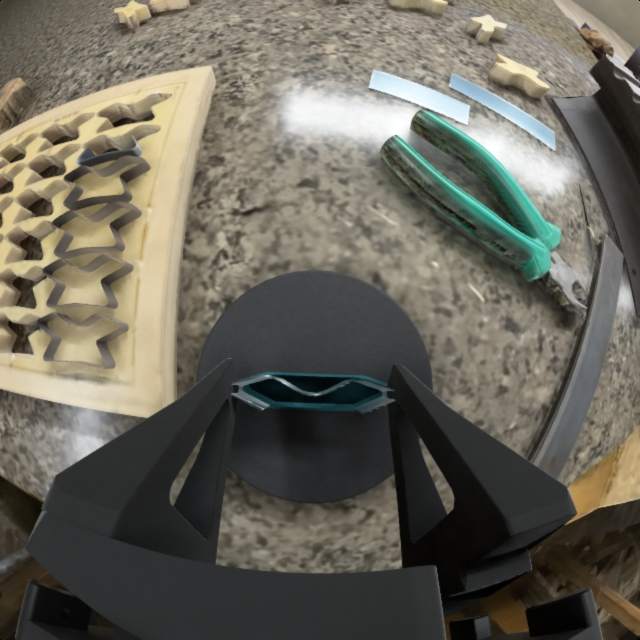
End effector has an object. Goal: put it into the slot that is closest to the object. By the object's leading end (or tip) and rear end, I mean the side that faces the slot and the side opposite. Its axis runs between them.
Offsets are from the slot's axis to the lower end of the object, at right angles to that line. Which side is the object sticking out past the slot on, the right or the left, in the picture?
left
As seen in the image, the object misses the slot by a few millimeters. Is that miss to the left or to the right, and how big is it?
To the left, 2 mm
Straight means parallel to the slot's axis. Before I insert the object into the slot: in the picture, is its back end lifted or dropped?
Lifted
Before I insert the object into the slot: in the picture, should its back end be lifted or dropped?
Dropped
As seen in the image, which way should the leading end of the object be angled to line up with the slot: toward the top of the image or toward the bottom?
top
